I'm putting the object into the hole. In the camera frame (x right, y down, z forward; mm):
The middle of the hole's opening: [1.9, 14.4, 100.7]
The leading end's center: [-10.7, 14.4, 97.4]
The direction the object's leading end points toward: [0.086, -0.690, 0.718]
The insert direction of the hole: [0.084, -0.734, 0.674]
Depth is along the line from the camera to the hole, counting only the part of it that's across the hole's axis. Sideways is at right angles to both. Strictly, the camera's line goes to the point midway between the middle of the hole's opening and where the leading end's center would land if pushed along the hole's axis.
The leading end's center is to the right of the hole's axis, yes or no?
No
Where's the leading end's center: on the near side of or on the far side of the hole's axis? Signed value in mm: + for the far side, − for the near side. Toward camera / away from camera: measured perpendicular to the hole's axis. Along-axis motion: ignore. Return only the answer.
-1.0
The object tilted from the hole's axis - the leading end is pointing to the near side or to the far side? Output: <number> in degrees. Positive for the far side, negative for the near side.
4
